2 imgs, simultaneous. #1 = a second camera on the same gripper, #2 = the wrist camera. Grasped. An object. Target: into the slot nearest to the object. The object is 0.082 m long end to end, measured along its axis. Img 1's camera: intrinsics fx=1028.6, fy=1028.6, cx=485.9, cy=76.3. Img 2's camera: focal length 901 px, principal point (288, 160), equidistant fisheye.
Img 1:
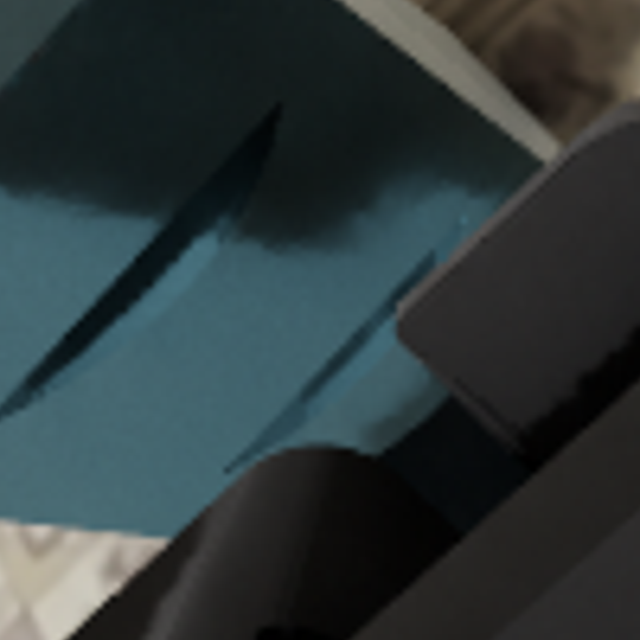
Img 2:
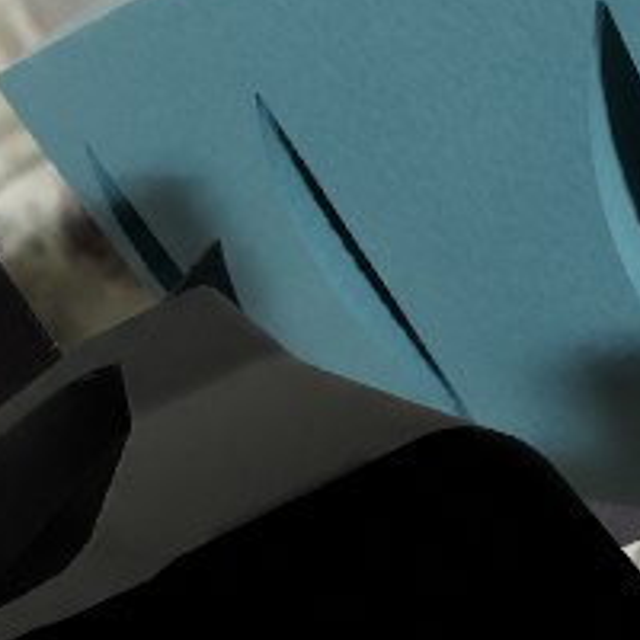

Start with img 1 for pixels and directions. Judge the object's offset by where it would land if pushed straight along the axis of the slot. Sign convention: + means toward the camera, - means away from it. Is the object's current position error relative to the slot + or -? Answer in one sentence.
The error is +.
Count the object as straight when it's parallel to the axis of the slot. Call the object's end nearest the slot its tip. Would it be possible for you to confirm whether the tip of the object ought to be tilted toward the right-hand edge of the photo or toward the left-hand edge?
It ought to be tilted toward the left-hand edge.
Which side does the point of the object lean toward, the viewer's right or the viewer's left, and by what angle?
The viewer's right, 3.1°
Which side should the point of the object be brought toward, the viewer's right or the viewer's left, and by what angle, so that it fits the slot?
The viewer's left, 3.1°
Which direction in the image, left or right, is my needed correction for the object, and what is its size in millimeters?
Left, 8.0 mm
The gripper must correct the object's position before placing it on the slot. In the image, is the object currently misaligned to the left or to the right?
To the right
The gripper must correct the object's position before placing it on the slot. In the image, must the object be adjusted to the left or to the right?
To the left
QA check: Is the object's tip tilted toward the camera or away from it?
The tip is tilted 8.3° away from the camera.
